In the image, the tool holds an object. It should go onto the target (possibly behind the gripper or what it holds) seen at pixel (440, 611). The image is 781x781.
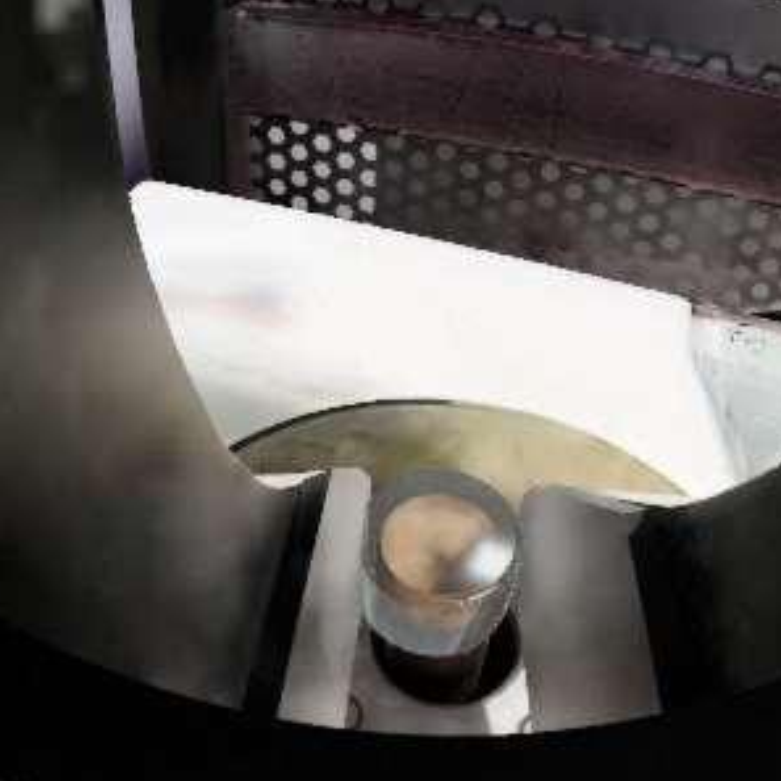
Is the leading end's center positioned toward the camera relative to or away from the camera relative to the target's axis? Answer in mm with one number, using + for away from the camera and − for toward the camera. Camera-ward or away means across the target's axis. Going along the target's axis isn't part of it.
-2.1

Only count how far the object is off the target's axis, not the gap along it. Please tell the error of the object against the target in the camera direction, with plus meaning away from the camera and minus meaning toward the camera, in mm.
-2.1 mm

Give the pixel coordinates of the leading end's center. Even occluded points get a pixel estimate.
(433, 587)

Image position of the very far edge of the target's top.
(445, 568)

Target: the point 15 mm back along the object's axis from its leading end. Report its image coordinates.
(440, 540)

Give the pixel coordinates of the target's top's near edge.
(435, 657)

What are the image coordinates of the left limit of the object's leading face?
(357, 577)

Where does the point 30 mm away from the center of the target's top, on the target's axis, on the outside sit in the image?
(454, 503)

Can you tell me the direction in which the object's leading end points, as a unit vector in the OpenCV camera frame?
[-0.09, 0.73, 0.68]

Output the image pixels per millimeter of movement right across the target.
5.8

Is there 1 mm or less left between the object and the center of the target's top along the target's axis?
no

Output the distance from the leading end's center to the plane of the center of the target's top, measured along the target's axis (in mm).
10.4 mm

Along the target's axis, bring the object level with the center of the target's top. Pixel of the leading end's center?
(429, 620)

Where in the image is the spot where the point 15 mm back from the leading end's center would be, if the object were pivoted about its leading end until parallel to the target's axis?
(439, 532)

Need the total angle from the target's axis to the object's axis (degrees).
5 degrees

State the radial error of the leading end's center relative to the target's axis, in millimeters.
2.7 mm
